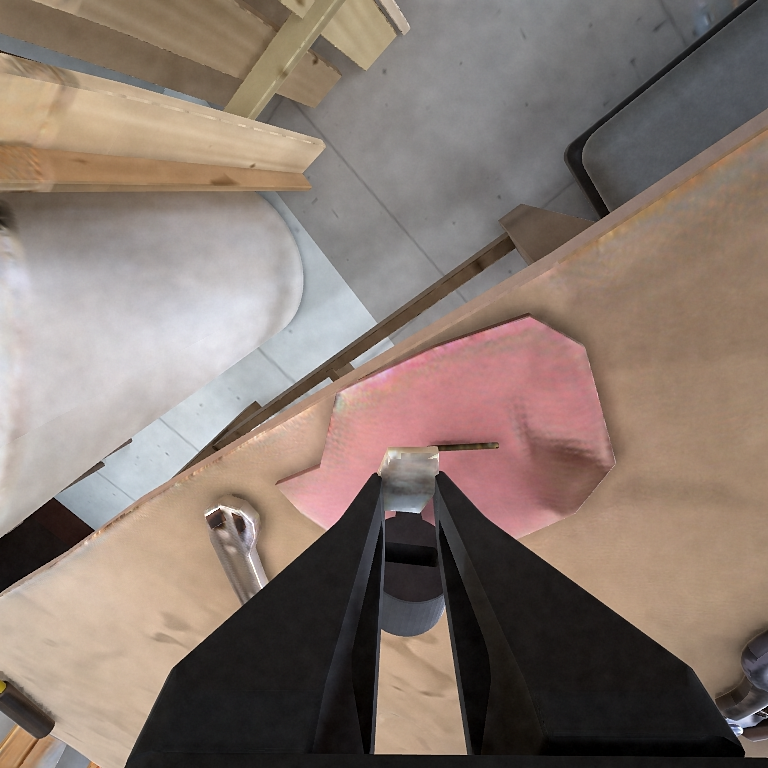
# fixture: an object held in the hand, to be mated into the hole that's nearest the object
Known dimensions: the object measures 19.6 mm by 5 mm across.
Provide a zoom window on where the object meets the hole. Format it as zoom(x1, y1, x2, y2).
zoom(220, 340, 500, 620)
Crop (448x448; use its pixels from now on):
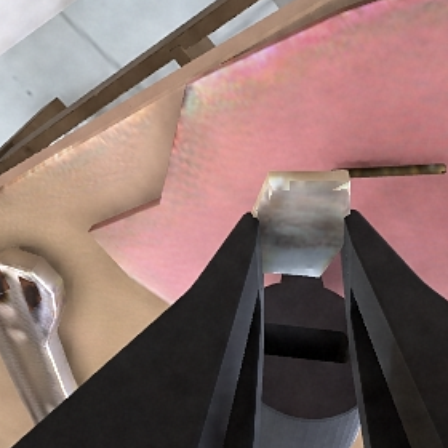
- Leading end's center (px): [289, 268]
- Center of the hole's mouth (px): [303, 342]
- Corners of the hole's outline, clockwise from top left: [257, 321], [348, 332], [352, 364], [255, 353]
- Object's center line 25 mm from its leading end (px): [311, 180]
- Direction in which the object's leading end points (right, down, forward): [-0.13, 0.83, 0.55]
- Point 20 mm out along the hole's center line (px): [316, 287]
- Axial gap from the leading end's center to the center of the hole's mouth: 33.2 mm
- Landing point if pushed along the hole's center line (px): [270, 366]
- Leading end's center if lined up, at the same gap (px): [325, 245]
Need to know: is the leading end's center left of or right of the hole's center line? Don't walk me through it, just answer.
Left
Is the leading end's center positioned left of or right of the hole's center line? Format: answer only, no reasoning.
Left
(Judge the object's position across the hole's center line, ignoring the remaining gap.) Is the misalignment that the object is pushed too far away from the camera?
No
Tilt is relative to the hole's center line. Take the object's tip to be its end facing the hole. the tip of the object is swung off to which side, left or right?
left
